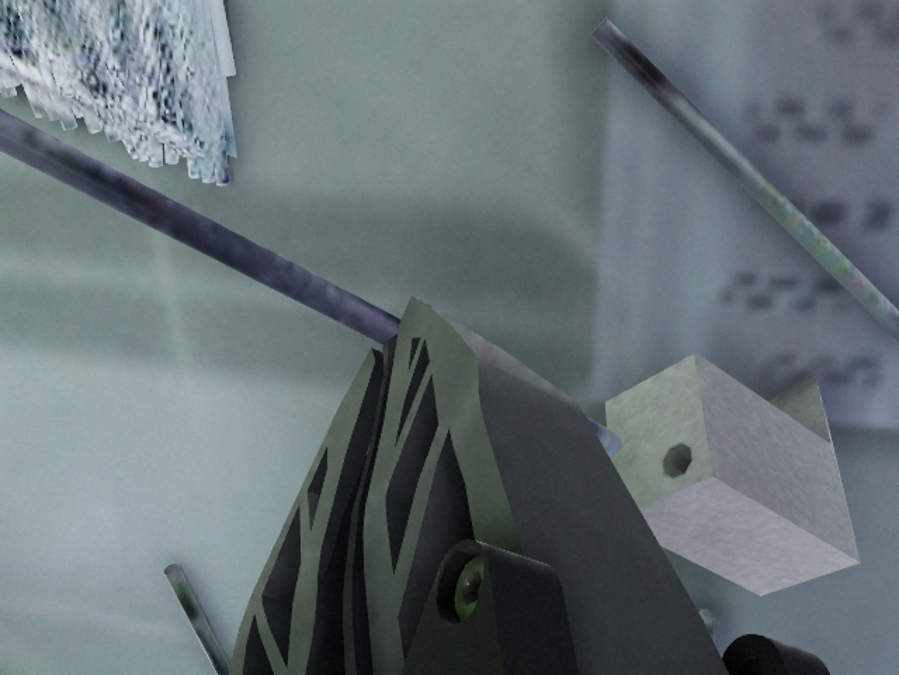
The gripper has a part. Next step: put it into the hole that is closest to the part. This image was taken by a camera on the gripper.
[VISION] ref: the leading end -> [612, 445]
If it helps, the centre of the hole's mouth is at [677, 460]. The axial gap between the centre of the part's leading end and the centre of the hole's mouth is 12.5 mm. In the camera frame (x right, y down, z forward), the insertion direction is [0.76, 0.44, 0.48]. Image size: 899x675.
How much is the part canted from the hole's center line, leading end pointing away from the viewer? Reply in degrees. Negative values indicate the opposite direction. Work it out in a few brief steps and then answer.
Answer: Leading end at [612, 445]
50 mm back along its center line: [359, 315]
If it were straight, that would be at [371, 309]
The difference has a component of 8.3 px away from the viewer
At about 2.83 px/mm, that's 8.3 / 2.83 = 2.9 mm
Its tail end leans asin(2.9 / 50) = 3° that way, so its leading end points toward the viewer
So: -3
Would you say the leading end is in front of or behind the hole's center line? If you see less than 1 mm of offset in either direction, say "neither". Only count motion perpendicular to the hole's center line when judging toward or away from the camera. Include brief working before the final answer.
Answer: Leading end at [612, 445], hole at [677, 460]
Gap along the axis ≈ 12.5 mm
Pushed straight in, it lands at [661, 473]
Its miss has a component of 7.9 px away from the viewer
Scale that way ≈ 4.21 px/mm
Offset = 7.9 / 4.21 = 1.9 mm
So: Behind
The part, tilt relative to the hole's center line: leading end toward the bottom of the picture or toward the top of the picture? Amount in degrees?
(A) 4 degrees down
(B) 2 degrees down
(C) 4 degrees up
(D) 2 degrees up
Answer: D
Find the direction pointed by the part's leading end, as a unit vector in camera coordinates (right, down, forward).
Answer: [0.80, 0.42, 0.43]
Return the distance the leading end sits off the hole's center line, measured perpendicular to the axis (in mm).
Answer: 3.8 mm
